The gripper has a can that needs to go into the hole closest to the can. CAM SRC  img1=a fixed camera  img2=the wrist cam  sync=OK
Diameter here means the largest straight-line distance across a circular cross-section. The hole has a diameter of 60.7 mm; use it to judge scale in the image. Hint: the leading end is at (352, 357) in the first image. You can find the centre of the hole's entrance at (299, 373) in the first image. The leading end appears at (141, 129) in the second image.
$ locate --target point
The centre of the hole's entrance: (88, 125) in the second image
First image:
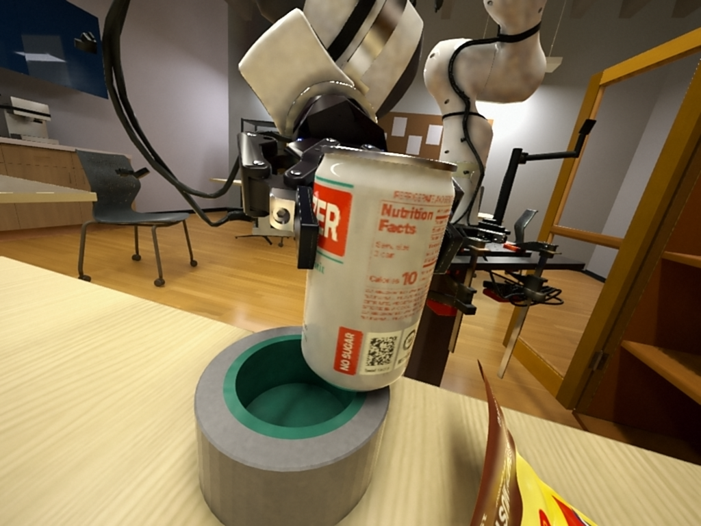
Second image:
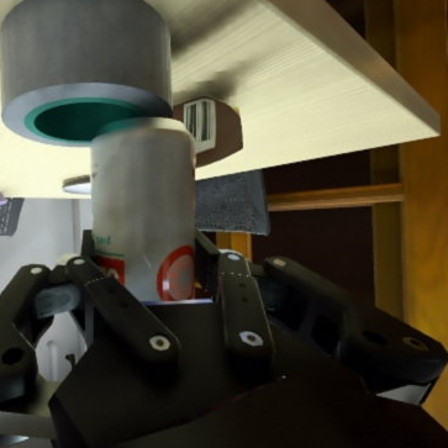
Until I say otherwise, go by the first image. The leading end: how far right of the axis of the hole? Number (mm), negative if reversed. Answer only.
27

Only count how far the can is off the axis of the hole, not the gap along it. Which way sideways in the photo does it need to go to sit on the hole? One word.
left

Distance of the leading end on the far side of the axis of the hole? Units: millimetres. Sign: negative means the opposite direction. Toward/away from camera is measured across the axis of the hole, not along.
12

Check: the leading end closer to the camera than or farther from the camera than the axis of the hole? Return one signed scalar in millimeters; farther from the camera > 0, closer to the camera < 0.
12

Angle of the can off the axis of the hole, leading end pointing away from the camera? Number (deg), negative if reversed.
5

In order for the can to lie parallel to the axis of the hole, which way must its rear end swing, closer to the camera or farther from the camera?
farther
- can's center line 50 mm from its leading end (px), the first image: (367, 276)
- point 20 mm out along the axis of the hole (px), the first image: (302, 340)
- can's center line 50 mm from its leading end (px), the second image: (141, 218)
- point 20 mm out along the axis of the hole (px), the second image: (90, 160)
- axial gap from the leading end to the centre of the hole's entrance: 4 mm
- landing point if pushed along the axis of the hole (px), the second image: (140, 121)
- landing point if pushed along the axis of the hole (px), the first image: (351, 364)

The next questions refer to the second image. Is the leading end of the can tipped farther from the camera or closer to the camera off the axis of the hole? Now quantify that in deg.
closer, 4°

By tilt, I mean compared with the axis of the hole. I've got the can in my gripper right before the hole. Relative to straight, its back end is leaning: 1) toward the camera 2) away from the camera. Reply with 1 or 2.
2
